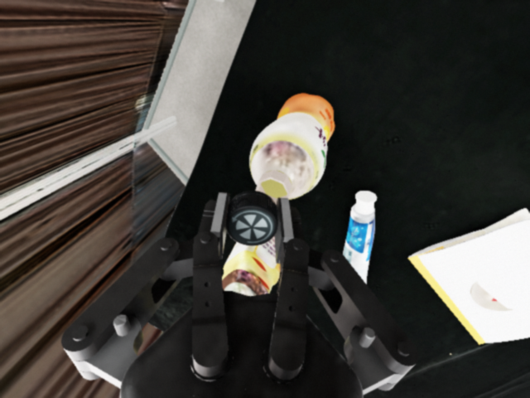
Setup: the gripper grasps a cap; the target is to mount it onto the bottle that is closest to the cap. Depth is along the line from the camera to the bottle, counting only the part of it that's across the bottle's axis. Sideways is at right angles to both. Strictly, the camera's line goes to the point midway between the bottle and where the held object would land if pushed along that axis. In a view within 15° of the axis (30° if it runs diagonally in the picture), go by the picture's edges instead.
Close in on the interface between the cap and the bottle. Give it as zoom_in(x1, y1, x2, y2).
zoom_in(200, 160, 310, 270)
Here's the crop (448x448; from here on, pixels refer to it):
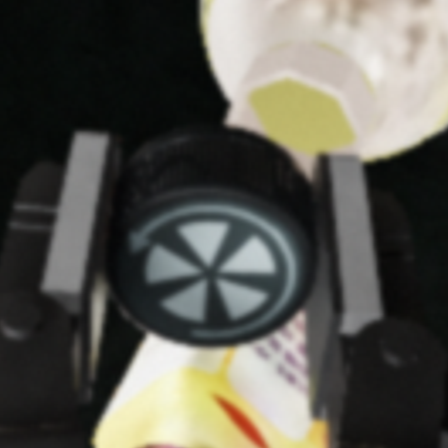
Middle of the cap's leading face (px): (213, 208)
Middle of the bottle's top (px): (293, 135)
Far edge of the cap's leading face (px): (178, 281)
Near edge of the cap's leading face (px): (251, 129)
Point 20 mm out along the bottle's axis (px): (263, 195)
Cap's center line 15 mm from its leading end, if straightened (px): (183, 263)
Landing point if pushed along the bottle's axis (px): (260, 123)
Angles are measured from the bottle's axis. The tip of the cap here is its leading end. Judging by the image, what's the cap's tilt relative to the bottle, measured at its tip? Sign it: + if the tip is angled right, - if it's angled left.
-14.9°
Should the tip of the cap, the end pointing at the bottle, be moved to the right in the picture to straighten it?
Yes
